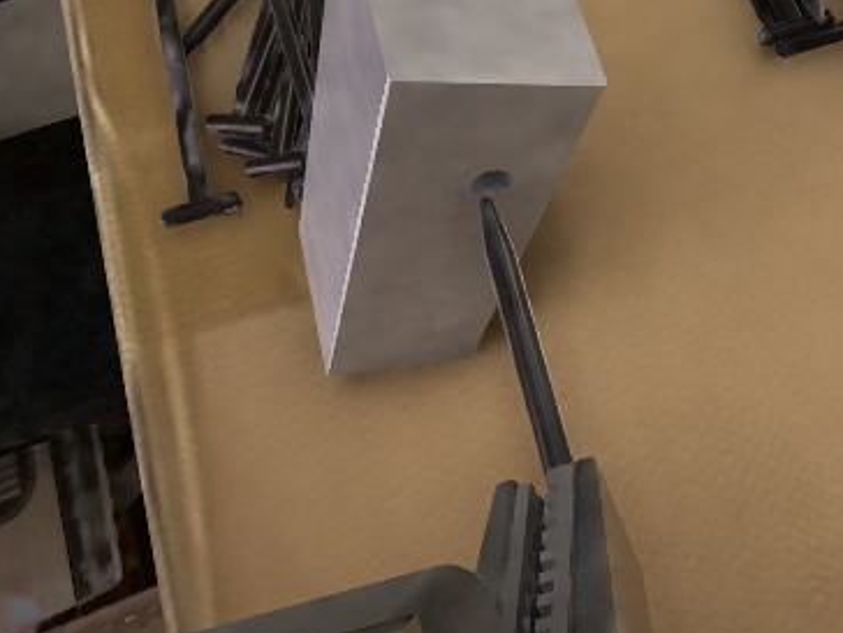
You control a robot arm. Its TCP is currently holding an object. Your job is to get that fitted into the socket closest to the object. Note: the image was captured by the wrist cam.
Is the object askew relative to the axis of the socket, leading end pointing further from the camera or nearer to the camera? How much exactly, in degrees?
16.4 degrees nearer
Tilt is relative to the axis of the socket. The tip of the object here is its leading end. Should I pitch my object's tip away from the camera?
Yes.
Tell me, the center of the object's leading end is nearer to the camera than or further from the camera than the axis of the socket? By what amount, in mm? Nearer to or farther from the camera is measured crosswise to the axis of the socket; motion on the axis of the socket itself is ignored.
1.4 mm further
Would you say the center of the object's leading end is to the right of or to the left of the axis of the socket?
Left
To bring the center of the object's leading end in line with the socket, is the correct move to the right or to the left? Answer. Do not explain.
Right
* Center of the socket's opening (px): (492, 183)
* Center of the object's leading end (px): (484, 197)
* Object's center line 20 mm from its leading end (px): (517, 316)
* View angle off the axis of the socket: 56.1 degrees
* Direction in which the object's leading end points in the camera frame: [-0.27, -0.96, 0.10]
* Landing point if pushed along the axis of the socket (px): (482, 191)
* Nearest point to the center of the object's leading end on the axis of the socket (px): (494, 190)
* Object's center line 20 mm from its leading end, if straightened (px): (515, 305)
